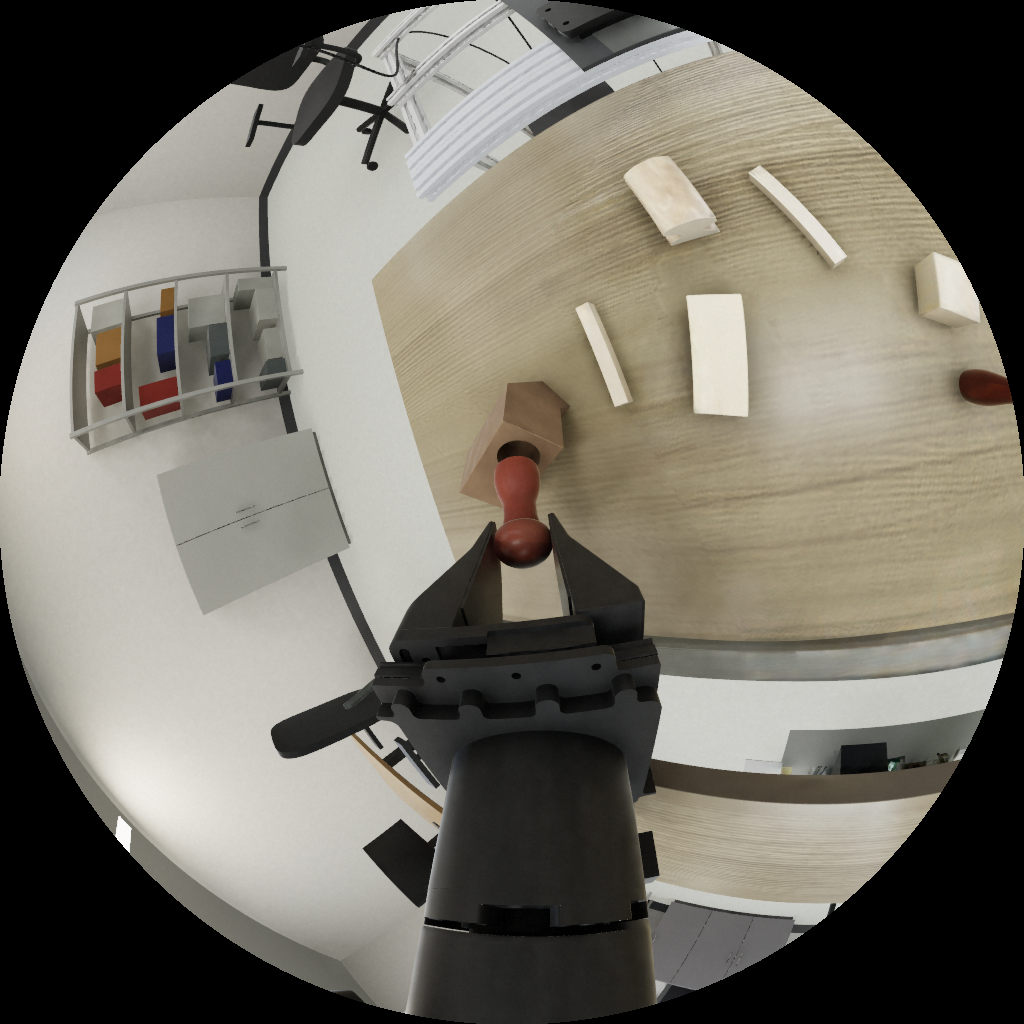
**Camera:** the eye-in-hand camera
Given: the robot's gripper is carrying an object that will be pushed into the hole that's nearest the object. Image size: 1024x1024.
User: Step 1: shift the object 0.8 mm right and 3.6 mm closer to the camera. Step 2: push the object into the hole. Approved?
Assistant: No. That move goes the wrong way. Swing the object's rear end 6 degrees left, pivoting on its leading end. Move the object 0.8 mm right and 3.6 mm farther from the camera. Then push it straight in.
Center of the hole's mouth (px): (518, 457)
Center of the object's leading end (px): (516, 471)
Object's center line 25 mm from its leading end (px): (519, 506)
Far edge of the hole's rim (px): (517, 473)
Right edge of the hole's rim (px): (540, 458)
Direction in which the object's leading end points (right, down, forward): [-0.06, -0.77, 0.63]
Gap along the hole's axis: 15.9 mm
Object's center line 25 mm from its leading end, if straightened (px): (514, 506)
